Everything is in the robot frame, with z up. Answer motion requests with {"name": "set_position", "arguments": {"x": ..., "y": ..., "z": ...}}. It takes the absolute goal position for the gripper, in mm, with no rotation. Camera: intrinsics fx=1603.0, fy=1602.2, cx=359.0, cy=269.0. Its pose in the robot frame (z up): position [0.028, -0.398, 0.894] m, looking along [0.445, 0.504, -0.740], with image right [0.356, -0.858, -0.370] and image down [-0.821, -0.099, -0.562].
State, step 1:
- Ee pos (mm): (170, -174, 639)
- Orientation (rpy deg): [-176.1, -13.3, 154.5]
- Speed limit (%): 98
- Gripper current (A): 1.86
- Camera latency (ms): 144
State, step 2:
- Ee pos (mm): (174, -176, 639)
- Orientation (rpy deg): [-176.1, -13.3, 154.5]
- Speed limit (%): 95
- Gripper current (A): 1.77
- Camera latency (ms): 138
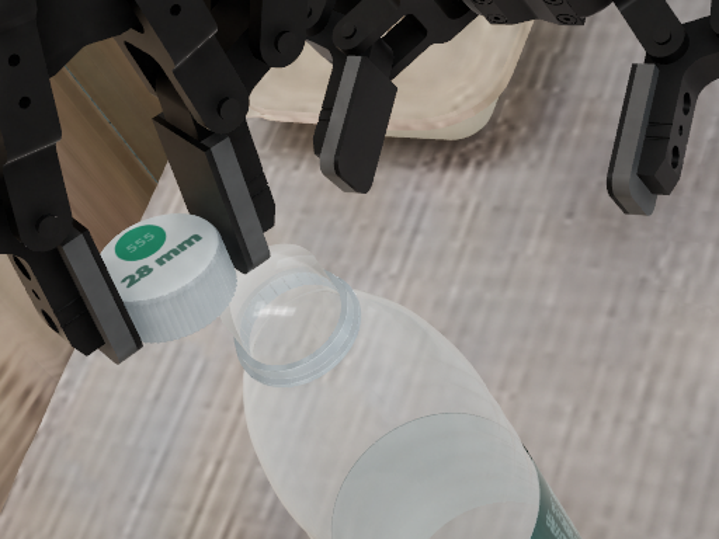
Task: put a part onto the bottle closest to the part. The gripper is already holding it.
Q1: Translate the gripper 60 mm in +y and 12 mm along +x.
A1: {"name": "set_position", "arguments": {"x": 186, "y": -116, "z": 639}}
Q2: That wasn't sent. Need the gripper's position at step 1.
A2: (170, -174, 639)
